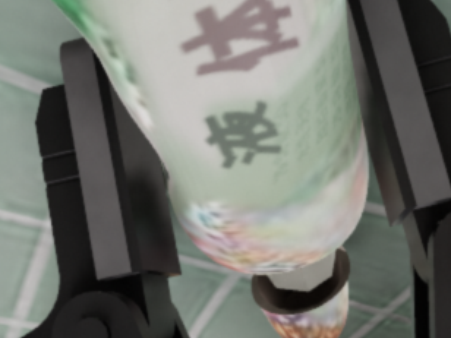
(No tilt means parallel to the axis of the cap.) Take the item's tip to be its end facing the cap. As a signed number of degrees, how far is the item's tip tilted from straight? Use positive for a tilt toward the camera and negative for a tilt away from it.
-9.3°
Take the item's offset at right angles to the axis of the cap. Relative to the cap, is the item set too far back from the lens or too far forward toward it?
Too far back from the lens, 2.4 mm.
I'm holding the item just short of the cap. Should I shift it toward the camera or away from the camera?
I should shift it toward the camera.
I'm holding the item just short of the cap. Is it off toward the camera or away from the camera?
It's off away from the camera.
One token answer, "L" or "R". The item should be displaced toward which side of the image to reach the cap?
L
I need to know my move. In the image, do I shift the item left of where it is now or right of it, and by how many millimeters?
Left of it, 1.8 mm
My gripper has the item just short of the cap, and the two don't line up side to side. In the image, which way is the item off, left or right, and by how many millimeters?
Right, 1.8 mm
